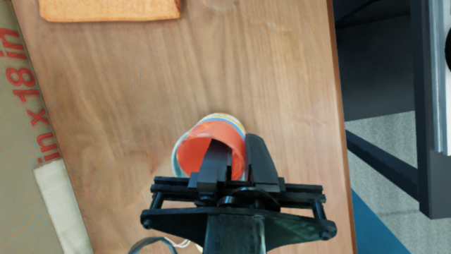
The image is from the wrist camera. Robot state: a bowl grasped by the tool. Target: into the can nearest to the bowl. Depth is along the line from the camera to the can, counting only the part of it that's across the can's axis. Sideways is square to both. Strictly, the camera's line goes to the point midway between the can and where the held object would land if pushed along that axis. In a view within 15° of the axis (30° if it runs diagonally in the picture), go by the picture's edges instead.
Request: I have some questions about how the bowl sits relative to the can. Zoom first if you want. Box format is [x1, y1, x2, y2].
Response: [120, 0, 340, 220]
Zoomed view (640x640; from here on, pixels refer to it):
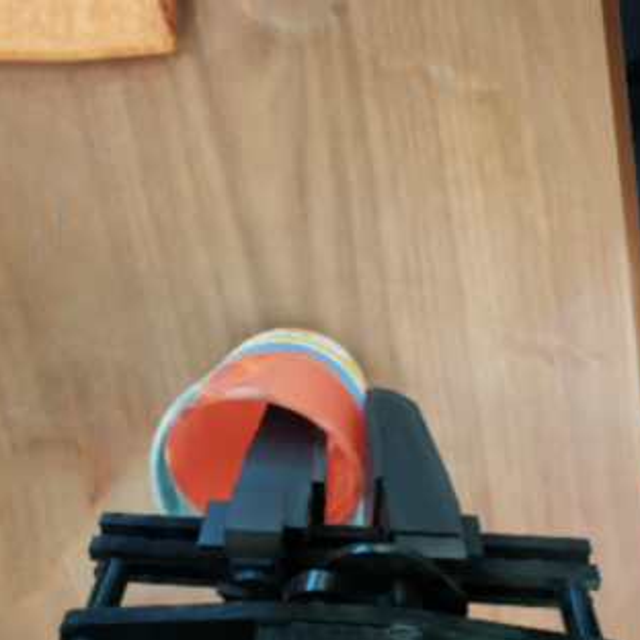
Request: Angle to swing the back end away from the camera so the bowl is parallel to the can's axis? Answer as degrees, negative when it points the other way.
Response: -25
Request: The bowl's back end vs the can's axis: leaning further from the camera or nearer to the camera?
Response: Further
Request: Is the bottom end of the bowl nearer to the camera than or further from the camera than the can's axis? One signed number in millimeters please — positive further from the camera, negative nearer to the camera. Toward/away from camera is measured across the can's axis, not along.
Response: -29.4
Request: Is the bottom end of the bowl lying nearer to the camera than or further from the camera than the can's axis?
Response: Nearer
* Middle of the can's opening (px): (259, 478)
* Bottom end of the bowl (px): (293, 391)
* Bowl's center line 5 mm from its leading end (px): (289, 402)
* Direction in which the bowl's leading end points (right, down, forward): [0.22, -0.57, 0.79]
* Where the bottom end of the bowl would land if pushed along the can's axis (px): (297, 384)
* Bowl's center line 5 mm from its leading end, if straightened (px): (291, 395)
